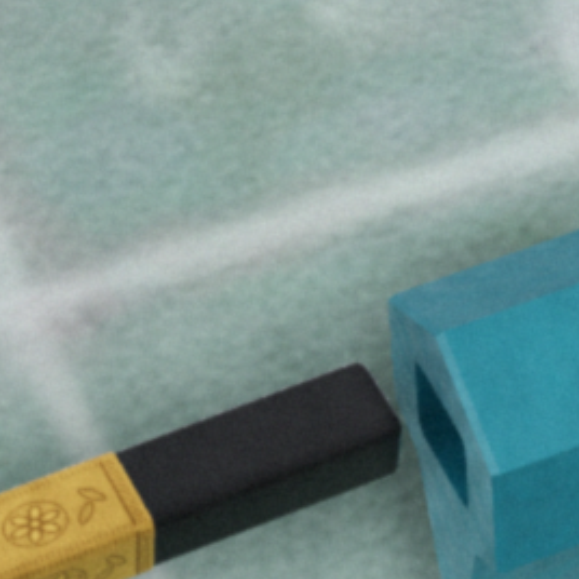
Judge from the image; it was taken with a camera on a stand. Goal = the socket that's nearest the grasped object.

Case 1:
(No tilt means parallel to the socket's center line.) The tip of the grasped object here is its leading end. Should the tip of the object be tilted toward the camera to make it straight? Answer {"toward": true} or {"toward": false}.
{"toward": true}
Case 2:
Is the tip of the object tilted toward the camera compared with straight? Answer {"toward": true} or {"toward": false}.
{"toward": false}
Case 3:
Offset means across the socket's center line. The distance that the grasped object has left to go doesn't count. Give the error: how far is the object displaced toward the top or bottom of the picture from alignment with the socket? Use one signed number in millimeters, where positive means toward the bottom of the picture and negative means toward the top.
-3 mm
